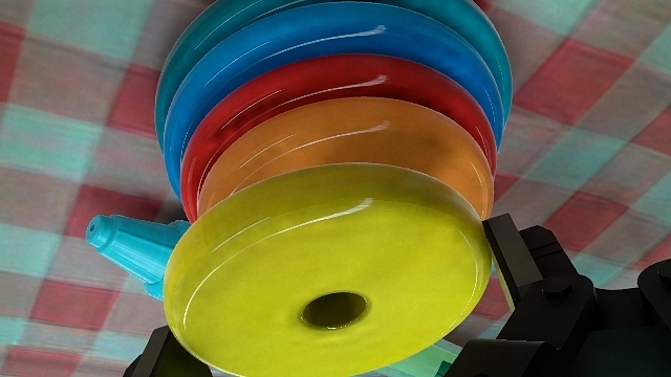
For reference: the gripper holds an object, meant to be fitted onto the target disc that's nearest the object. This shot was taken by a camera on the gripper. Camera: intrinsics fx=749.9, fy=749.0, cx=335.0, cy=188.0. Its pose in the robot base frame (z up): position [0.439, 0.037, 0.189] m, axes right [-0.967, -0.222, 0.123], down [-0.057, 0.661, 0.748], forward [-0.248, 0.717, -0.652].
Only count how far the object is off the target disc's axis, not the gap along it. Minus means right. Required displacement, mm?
-8 mm
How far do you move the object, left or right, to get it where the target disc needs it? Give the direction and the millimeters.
8 mm right
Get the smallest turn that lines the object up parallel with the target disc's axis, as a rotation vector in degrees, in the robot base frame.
[0, 3, 0]
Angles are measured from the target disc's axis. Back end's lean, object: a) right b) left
a
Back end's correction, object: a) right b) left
b
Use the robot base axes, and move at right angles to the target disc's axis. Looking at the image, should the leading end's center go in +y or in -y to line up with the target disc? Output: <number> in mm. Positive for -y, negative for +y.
-24
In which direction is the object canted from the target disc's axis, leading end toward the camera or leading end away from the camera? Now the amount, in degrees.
Toward, 0.8 deg
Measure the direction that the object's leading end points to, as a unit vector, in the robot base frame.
[0.05, 0.00, -1.00]
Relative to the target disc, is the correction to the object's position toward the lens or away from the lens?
Away from the lens
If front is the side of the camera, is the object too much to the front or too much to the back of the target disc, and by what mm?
Too much to the front, 28 mm.
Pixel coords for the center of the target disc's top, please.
(350, 231)
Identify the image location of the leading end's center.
(325, 262)
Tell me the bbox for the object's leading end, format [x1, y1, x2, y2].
[171, 158, 472, 340]
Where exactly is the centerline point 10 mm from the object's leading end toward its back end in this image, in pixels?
(332, 297)
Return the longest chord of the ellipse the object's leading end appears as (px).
307 px
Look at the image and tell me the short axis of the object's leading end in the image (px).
175 px
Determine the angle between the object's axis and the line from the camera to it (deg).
55.6 deg
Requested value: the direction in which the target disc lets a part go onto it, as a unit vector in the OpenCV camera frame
[-0.12, -0.75, 0.65]
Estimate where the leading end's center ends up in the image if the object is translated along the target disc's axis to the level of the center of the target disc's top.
(312, 173)
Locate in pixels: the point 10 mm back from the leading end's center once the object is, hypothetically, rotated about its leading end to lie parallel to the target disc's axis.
(330, 297)
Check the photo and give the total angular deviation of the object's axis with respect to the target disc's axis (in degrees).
2.7 deg
